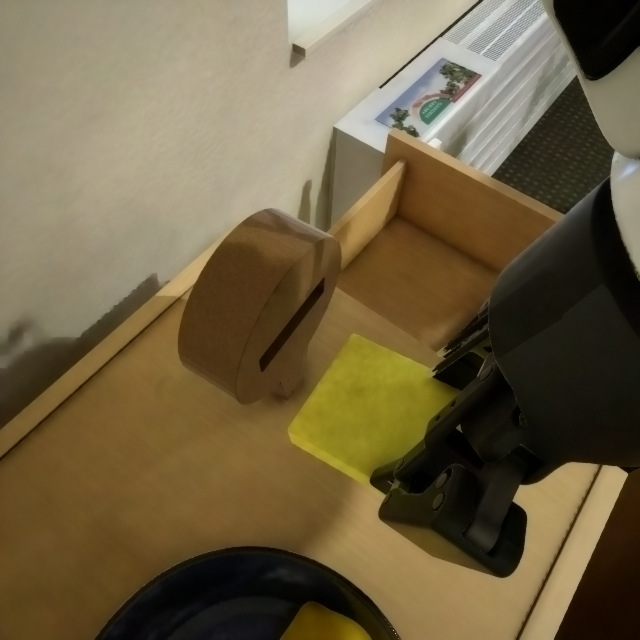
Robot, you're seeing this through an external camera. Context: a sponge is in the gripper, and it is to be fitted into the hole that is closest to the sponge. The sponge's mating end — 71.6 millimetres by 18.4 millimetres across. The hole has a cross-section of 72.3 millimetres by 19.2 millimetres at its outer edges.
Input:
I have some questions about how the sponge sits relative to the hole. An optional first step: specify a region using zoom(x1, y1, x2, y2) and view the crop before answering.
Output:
zoom(90, 80, 480, 470)
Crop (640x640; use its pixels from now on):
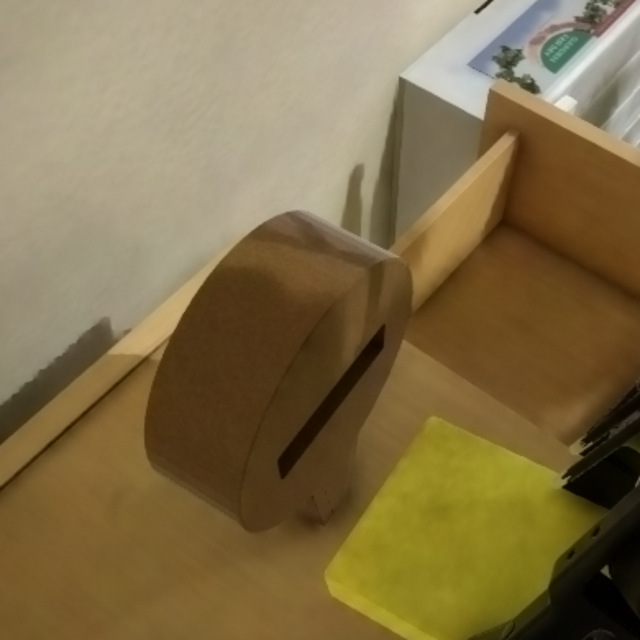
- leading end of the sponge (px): (380, 500)
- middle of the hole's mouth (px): (334, 399)
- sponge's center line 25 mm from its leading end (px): (443, 533)
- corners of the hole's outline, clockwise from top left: (385, 320), (383, 347), (281, 482), (277, 460)
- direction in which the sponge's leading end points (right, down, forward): [-0.85, -0.39, 0.35]
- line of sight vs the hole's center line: 73 degrees
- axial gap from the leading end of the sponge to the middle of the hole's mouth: 38 mm
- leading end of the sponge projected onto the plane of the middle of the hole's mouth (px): (290, 447)
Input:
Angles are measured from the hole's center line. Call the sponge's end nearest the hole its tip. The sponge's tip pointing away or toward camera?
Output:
away
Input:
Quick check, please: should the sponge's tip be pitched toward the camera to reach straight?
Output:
Yes
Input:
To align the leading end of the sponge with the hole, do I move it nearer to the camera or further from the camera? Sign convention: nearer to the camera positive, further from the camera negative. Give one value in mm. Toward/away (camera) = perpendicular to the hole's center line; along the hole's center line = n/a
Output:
-17
